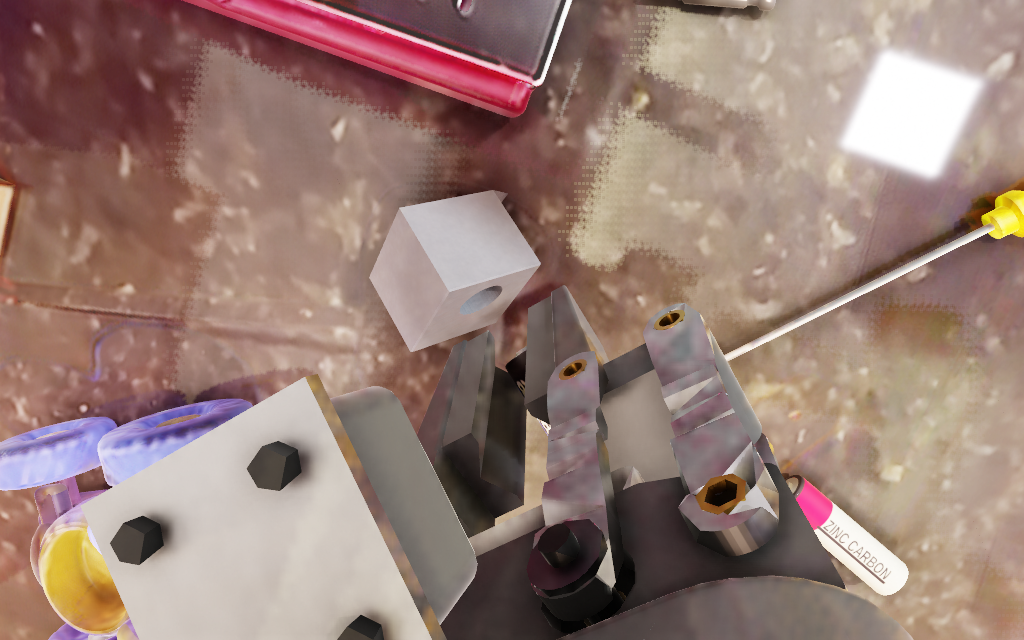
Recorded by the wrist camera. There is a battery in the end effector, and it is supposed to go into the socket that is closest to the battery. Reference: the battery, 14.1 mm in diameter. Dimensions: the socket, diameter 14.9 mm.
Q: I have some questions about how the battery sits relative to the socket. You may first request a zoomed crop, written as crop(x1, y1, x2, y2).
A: crop(400, 240, 540, 380)
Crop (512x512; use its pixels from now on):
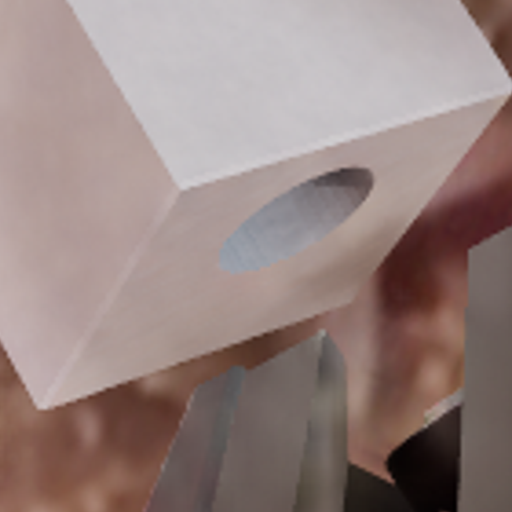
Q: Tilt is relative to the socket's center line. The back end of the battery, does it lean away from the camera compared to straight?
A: Yes
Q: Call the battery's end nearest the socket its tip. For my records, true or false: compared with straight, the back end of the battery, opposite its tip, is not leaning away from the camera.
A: False
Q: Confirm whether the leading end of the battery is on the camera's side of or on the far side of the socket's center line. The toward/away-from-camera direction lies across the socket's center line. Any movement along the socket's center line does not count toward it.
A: Camera's side
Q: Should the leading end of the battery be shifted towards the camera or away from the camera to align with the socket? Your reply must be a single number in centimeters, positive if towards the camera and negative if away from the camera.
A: -0.4
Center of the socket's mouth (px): (296, 220)
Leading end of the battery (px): (448, 400)
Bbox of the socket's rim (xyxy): [218, 166, 374, 272]
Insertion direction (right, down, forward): [-0.51, -0.82, 0.28]
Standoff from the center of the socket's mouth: 2.1 cm
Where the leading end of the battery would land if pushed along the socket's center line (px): (318, 189)
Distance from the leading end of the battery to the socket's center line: 0.5 cm
